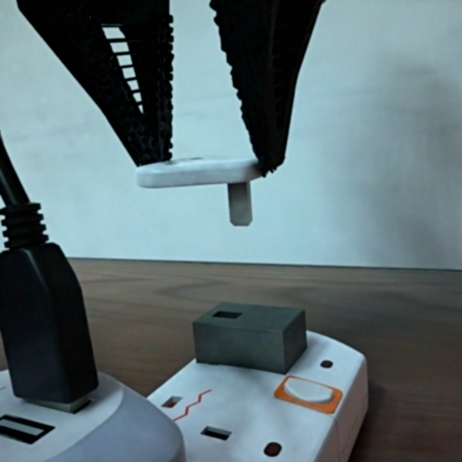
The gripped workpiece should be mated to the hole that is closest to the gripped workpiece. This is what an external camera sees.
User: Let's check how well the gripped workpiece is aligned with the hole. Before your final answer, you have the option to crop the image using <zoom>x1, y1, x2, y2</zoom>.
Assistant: <zoom>140, 110, 380, 350</zoom>
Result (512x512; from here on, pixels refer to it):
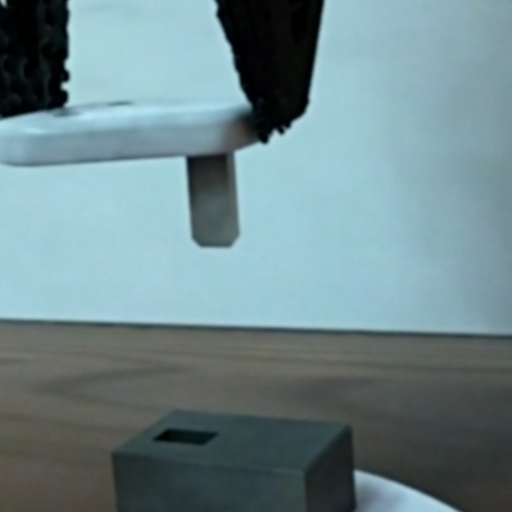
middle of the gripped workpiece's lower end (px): [216, 246]
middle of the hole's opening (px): [185, 436]
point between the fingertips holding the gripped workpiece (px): [153, 137]
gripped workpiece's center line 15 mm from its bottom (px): [210, 163]
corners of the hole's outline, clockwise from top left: [150, 440], [168, 428], [220, 432], [203, 445]
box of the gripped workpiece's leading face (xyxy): [192, 244, 239, 249]
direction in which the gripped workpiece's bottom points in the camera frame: [0.07, 0.97, 0.22]
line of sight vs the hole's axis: 71 deg
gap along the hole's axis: 33.8 mm
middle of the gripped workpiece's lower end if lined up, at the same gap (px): [169, 253]
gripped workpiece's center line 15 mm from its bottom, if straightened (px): [209, 163]
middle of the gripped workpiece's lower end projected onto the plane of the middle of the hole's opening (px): [230, 426]
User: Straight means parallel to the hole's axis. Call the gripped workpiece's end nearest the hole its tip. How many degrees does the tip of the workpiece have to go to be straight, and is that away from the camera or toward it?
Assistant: 3°, toward the camera
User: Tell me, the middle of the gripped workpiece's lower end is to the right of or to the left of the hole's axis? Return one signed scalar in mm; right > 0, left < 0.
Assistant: +8.4
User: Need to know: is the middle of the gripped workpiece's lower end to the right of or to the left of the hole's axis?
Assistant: right
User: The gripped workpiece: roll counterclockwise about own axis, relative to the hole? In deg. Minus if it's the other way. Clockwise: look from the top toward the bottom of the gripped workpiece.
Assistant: +3
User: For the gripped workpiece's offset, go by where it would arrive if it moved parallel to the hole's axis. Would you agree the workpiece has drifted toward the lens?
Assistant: No
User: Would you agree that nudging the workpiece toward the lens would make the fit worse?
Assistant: No
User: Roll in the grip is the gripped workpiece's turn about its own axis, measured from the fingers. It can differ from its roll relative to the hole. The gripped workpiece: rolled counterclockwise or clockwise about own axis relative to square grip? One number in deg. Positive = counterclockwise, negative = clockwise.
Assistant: +2
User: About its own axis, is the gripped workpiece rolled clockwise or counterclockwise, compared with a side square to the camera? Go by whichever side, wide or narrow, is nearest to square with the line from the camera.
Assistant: clockwise
